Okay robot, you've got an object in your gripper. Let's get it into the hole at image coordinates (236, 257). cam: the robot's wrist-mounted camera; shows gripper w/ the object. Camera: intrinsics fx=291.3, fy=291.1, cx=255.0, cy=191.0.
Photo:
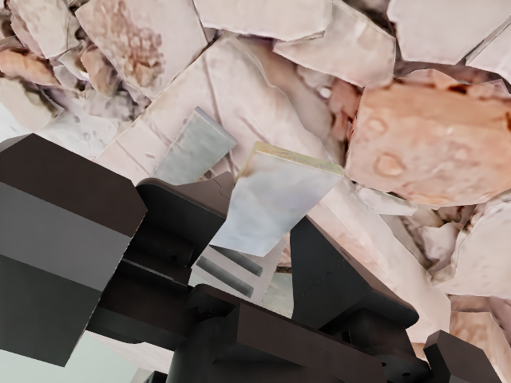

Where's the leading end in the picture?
(234,245)
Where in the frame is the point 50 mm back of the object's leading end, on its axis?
(260,211)
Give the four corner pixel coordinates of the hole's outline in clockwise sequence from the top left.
(213,236), (263,268), (259,278), (207,245)
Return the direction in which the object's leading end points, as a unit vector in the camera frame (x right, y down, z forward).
[-0.35, 0.54, 0.77]
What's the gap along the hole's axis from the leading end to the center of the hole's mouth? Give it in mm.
19.7 mm
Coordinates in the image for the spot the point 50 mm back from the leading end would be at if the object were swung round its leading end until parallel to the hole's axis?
(261,210)
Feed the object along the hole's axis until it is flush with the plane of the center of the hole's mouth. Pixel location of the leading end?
(225,256)
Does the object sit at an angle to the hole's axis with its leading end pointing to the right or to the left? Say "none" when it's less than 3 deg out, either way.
none
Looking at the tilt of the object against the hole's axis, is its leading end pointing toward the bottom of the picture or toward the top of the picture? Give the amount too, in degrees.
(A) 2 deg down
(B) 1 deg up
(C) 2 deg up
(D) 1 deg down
C
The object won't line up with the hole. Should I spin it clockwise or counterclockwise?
Spin it 20° clockwise.
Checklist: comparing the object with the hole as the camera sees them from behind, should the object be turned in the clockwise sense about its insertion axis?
Yes
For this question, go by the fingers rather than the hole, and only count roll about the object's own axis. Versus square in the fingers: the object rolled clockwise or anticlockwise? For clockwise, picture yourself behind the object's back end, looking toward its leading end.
anticlockwise
